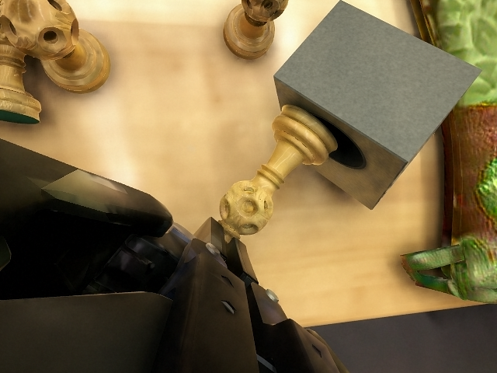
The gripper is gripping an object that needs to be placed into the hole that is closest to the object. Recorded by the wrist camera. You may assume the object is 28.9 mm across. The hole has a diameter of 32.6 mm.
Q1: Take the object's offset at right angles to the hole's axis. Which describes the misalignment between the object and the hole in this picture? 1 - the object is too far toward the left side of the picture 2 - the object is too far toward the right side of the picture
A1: 1
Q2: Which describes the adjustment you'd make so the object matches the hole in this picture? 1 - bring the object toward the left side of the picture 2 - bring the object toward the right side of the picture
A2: 2
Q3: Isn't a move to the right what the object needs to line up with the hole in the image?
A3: Yes
